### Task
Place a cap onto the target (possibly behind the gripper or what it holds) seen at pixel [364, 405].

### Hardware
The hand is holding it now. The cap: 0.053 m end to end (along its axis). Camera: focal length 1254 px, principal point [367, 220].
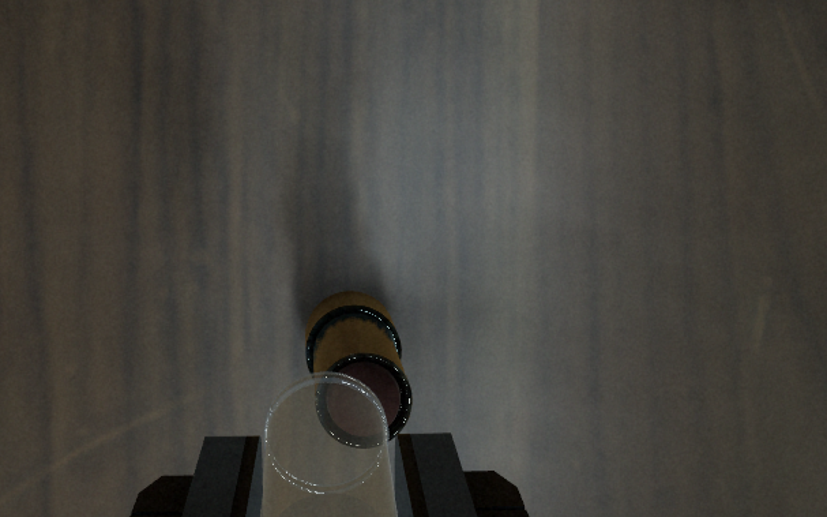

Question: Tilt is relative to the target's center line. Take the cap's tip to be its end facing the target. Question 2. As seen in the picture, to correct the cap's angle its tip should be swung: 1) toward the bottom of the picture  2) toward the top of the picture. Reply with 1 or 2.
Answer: 1
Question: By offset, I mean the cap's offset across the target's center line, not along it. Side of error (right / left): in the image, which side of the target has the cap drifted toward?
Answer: Left
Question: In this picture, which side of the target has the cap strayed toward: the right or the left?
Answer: It has strayed toward the left.
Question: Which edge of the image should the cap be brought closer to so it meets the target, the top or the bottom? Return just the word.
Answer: top
